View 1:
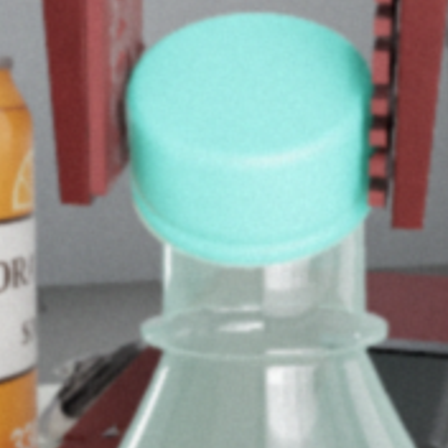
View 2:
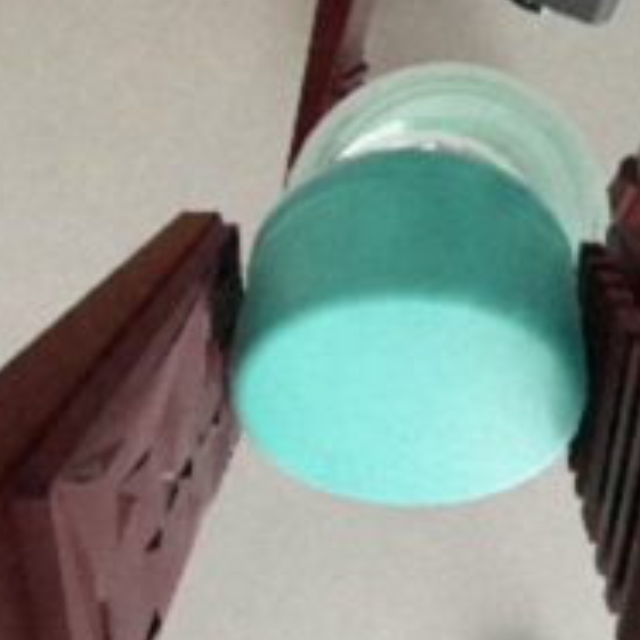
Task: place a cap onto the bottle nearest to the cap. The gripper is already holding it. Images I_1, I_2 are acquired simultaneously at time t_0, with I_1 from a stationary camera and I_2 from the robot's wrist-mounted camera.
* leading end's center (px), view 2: (410, 286)
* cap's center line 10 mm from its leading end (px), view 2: (407, 358)
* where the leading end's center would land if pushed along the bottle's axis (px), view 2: (422, 269)
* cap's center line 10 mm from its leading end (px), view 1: (251, 122)
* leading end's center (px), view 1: (254, 179)
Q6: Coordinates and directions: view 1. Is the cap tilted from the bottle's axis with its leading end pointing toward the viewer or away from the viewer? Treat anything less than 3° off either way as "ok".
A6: away
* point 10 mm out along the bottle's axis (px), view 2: (424, 257)
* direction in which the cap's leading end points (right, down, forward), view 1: [0.05, 0.80, 0.60]
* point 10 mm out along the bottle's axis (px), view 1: (262, 248)
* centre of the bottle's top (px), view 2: (428, 252)
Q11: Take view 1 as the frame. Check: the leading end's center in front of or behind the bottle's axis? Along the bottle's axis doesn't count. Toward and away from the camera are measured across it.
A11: in front
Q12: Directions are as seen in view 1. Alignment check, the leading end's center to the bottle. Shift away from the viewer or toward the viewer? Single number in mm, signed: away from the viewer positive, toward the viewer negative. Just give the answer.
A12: 2.2
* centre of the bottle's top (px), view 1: (264, 321)
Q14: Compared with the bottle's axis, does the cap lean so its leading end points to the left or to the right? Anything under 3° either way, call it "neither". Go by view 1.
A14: neither
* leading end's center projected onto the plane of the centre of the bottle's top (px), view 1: (256, 324)
